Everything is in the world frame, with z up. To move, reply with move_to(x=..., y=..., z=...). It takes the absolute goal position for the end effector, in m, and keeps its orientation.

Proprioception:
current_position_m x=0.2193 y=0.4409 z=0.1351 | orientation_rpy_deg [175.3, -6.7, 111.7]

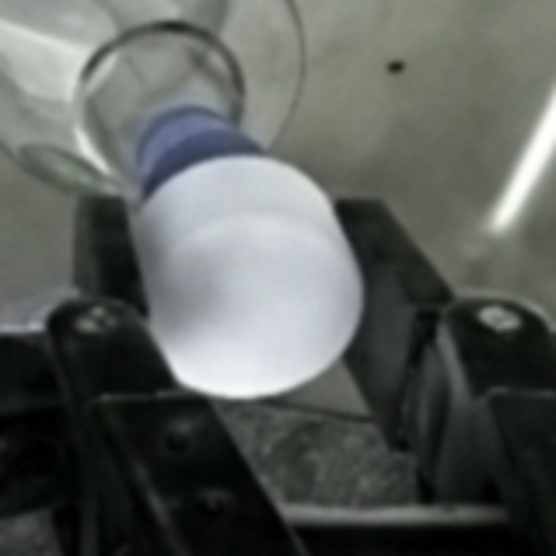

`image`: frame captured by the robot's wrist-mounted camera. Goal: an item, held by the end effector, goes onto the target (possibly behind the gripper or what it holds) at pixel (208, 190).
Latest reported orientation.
[175.3, -6.7, 111.7]
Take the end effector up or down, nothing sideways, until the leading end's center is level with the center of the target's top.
move_to(x=0.2193, y=0.4409, z=0.1302)
